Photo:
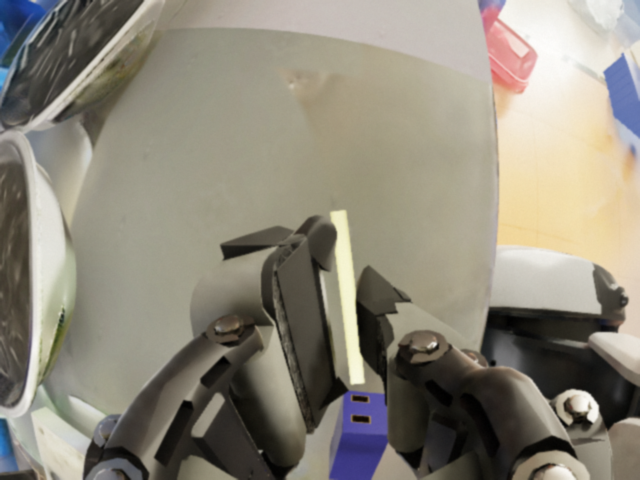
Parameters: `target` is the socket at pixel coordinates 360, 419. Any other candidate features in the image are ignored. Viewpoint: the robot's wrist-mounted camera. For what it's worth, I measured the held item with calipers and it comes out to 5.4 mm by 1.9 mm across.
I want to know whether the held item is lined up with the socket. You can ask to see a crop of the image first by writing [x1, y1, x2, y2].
[290, 300, 430, 440]
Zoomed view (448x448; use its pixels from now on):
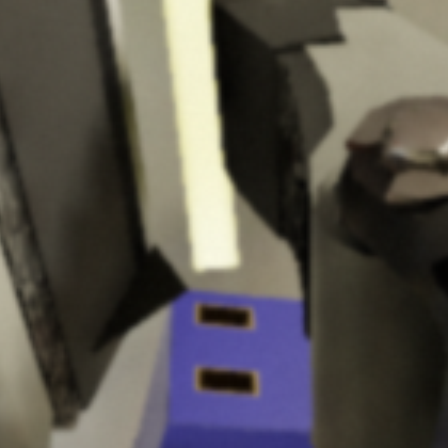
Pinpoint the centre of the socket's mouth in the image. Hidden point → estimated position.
(226, 381)
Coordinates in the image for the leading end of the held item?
(216, 264)
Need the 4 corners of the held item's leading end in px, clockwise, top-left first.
(194, 262), (237, 257), (238, 265), (194, 270)
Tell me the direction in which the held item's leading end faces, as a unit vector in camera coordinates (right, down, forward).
[0.13, 0.99, 0.08]
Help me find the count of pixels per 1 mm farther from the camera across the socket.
5.0
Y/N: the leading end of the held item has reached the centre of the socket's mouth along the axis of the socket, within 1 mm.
No
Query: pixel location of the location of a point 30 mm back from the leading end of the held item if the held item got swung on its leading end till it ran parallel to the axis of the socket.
(264, 53)
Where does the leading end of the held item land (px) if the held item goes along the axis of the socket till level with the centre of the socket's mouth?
(186, 378)
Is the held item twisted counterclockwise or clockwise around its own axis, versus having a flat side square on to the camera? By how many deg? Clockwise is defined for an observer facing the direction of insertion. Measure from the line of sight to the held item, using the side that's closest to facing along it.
Can't tell exactly from this view: probably between 19° clockwise and 9° counterclockwise. I'd look again from closer, or from another side.
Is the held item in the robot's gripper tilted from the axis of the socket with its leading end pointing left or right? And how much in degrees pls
Right, 16°
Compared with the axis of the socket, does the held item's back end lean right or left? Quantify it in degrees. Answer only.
Left, 16°
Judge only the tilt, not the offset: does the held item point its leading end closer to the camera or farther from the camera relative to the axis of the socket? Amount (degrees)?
Closer, 3°
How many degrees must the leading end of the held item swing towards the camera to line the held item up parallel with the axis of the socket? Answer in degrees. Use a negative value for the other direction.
-3
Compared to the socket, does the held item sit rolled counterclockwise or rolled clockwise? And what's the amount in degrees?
Can't tell exactly from this view: probably between 20° clockwise and 8° counterclockwise. A closer look or another angle would help.
